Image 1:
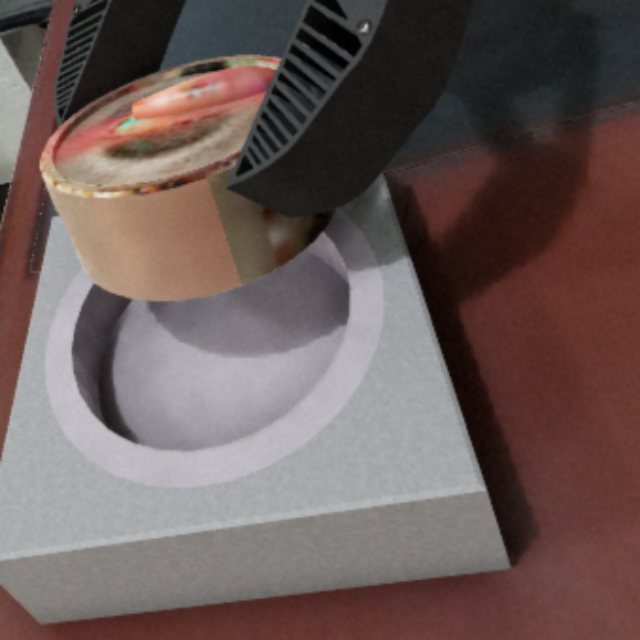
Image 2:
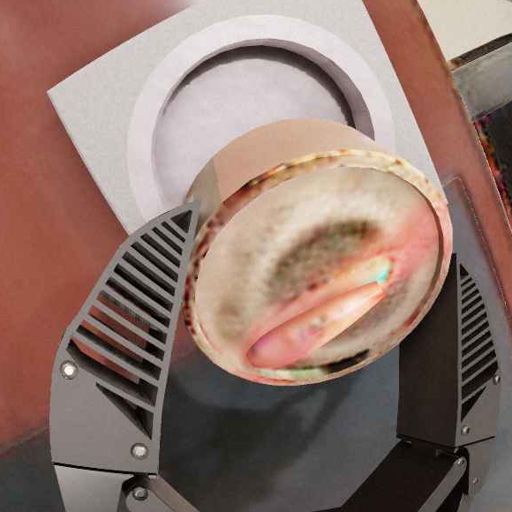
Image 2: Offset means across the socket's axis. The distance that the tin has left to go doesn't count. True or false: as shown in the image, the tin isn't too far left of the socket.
True
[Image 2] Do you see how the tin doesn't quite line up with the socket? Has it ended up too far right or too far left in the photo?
It's ended up too far right.
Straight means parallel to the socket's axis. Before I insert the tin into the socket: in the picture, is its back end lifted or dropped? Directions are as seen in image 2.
Dropped
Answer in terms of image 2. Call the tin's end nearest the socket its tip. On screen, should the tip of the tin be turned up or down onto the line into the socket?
down
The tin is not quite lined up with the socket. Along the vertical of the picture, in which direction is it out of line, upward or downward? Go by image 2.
Downward
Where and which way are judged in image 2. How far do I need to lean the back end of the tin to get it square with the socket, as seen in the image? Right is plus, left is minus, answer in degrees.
-3°
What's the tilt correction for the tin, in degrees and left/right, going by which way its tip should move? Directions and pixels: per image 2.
3° right
